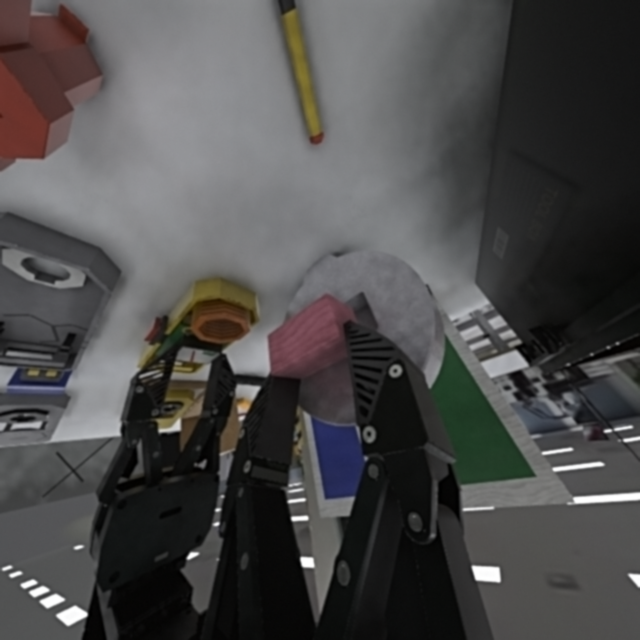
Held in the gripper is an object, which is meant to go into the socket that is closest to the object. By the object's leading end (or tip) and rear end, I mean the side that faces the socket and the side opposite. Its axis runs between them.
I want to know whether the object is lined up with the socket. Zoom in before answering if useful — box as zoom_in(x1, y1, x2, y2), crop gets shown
zoom_in(250, 230, 450, 430)
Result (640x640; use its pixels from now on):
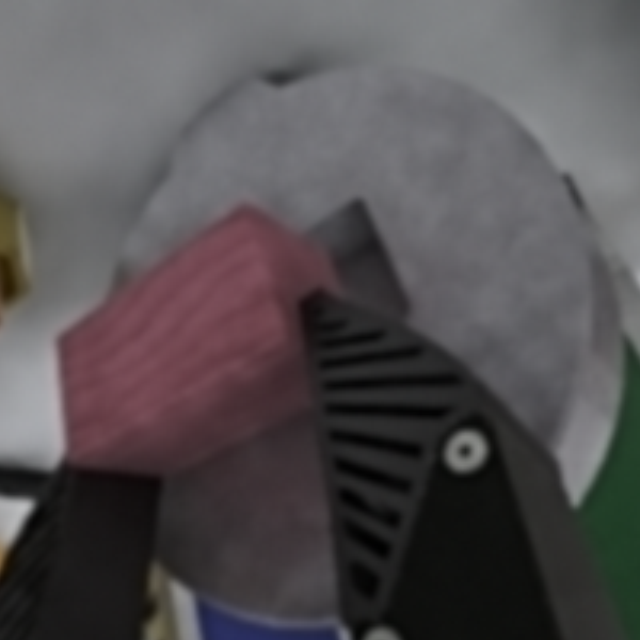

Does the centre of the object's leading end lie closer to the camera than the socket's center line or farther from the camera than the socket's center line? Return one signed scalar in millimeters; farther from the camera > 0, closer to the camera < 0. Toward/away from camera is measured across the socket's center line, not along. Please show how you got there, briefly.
Leading end at [245, 368], socket at [276, 314]
Gap along the axis ≈ 3.3 mm
Pushed straight in, it lands at [252, 371]
Its miss has a component of 0.2 px farther from the camera
Scale that way ≈ 3.05 px/mm
Offset = 0.2 / 3.05 = 0.1 mm
=> 0.1

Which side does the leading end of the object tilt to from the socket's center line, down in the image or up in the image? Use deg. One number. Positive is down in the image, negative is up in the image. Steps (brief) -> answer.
Leading end at [245, 368]
30 mm back along its center line: [162, 340]
If it were straight, that would be at [163, 339]
The difference has a component of 1.5 px down in the image
At about 4.59 px/mm, that's 1.5 / 4.59 = 0.3 mm
Its rear end leans asin(0.3 / 30) = 1° that way, so its leading end points up in the image
=> -1

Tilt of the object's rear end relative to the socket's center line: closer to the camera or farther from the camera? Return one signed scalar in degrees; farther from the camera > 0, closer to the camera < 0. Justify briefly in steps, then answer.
Leading end at [245, 368]
30 mm back along its center line: [162, 340]
If it were straight, that would be at [163, 339]
The difference has a component of 0.1 px farther from the camera
At about 3.13 px/mm, that's 0.1 / 3.13 = 0.0 mm
Its rear end leans asin(0.0 / 30) = 0° that way
=> 0

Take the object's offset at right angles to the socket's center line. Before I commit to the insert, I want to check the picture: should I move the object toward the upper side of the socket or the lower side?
Move it toward the upper side in the picture.

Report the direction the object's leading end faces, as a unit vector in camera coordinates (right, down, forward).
[0.63, 0.29, 0.72]

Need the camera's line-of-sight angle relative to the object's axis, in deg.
39°
